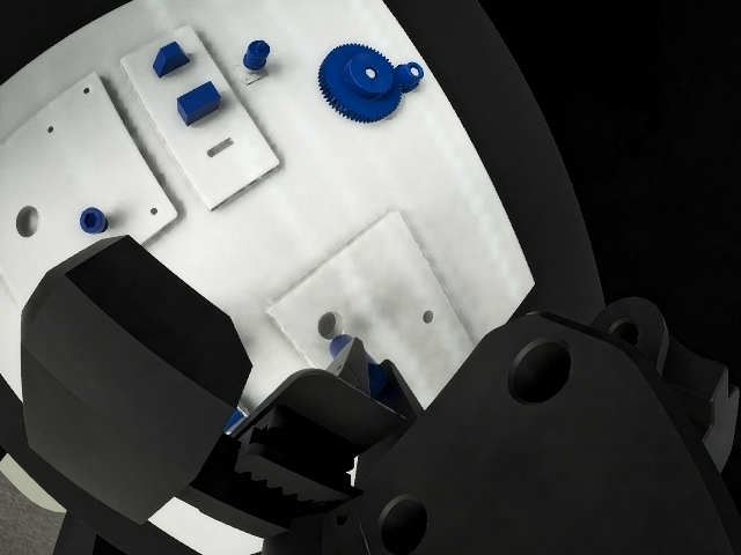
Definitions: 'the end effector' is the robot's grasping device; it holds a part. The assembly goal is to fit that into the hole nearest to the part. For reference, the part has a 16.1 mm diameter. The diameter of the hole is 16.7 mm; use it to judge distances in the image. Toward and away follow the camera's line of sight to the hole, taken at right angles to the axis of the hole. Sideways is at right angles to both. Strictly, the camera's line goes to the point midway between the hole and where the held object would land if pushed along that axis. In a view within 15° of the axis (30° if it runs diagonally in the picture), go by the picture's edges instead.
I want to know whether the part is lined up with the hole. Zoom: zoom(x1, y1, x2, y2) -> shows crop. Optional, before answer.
zoom(270, 300, 390, 420)
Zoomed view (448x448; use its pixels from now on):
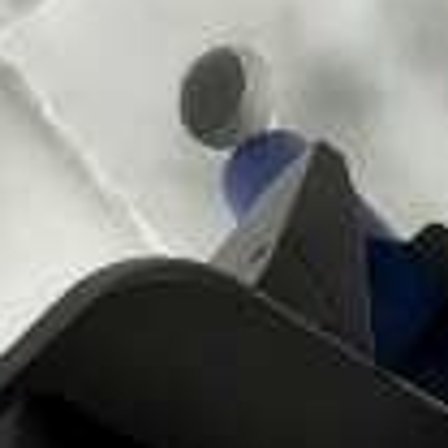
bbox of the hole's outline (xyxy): [180, 46, 277, 149]

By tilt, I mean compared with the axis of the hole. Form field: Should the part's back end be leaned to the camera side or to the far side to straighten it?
The back end should be leaned 9° to the far side.

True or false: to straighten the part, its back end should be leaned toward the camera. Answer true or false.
false
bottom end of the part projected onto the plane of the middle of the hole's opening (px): (227, 155)
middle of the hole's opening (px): (229, 98)
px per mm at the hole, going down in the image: 6.2

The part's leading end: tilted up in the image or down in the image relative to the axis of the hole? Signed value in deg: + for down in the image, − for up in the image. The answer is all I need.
-8
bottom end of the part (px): (274, 181)
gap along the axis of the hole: 18 mm
